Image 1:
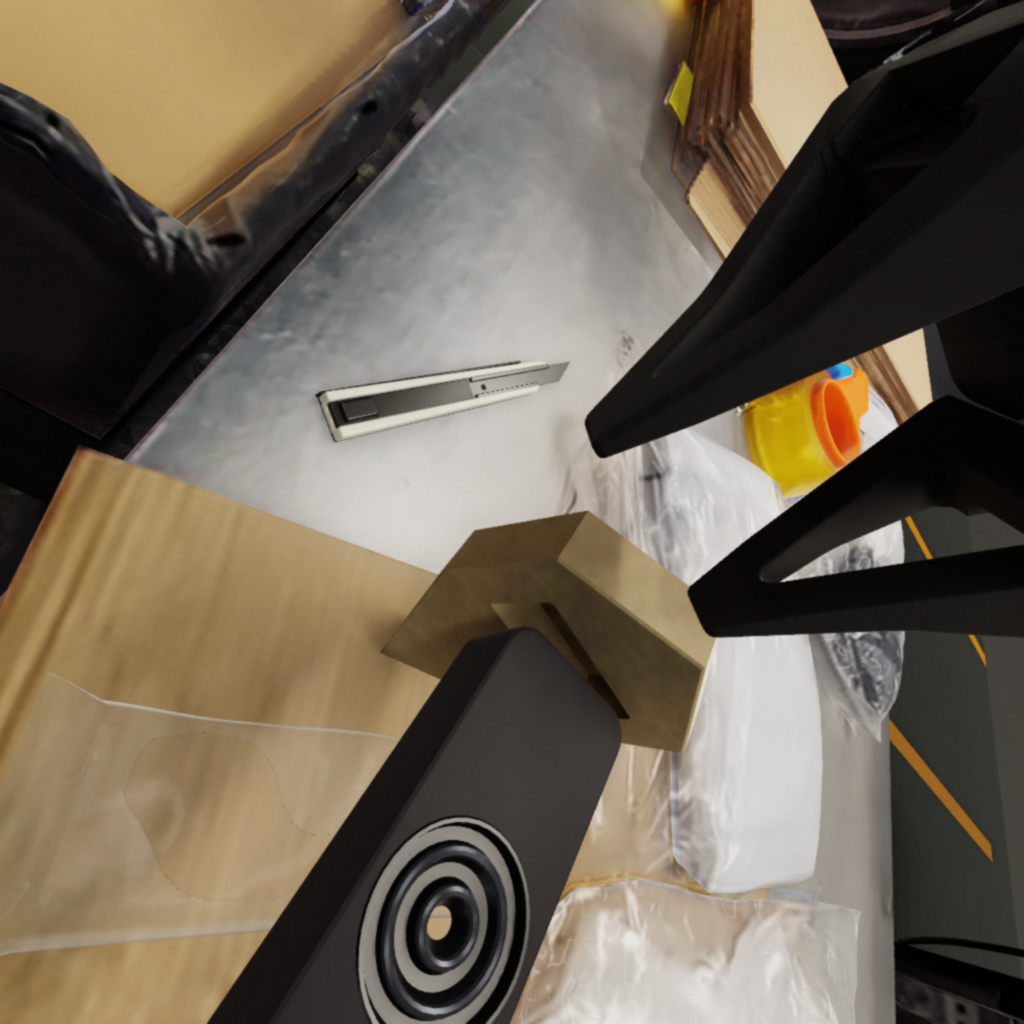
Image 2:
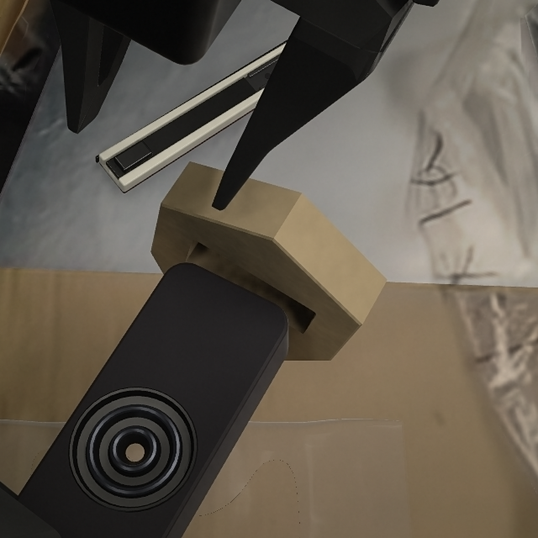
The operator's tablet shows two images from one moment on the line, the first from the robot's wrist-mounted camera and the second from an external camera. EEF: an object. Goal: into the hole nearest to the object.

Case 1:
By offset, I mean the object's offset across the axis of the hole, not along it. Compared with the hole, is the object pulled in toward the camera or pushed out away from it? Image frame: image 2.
Pulled in

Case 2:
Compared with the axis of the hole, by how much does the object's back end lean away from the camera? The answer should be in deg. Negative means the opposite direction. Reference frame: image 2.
-1

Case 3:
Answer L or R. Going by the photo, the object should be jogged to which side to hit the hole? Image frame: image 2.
R

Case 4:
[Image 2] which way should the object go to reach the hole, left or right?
right

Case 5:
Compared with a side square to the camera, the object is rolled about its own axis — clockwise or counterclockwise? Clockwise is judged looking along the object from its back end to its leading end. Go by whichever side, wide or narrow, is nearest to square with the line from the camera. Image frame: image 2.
Counterclockwise

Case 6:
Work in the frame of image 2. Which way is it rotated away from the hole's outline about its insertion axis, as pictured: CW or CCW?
CCW

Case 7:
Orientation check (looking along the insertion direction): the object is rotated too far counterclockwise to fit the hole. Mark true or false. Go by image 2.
True

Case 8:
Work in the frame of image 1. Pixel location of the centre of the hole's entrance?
(561, 662)

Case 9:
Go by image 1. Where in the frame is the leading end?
(555, 672)

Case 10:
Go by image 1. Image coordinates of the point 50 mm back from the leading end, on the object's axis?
(459, 856)

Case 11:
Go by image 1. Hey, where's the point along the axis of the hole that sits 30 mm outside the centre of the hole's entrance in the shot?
(510, 757)

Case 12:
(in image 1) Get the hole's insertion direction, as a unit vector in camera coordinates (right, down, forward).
[0.48, -0.62, 0.63]

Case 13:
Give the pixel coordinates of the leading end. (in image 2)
(237, 295)

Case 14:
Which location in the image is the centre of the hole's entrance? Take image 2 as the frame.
(249, 287)

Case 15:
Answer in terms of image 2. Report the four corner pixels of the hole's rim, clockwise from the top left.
(192, 238), (317, 313), (303, 334), (184, 262)

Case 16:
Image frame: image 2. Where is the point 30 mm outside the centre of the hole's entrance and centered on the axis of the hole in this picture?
(203, 361)

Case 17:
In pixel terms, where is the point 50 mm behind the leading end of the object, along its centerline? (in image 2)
(158, 422)

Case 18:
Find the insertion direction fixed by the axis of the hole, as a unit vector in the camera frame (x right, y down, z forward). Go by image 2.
[0.48, -0.78, 0.39]

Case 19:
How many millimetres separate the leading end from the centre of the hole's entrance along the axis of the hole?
5 mm

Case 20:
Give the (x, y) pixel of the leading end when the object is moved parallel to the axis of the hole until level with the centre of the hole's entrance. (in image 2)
(245, 283)

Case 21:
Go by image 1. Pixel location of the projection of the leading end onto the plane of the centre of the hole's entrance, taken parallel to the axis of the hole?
(562, 658)
